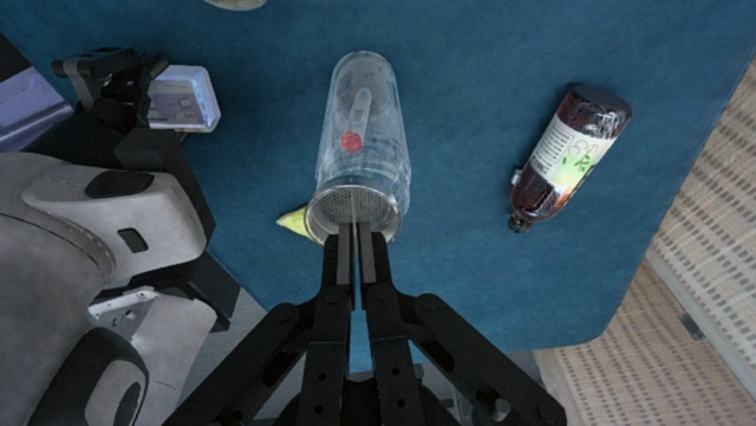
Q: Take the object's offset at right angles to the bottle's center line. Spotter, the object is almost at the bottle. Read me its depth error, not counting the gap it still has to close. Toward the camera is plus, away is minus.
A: +20 mm
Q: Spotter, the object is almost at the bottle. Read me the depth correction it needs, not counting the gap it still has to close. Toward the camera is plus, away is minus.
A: -20 mm
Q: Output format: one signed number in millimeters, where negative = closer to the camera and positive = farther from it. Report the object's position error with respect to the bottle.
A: -20
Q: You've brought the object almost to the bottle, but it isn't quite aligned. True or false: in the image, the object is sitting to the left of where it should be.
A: True
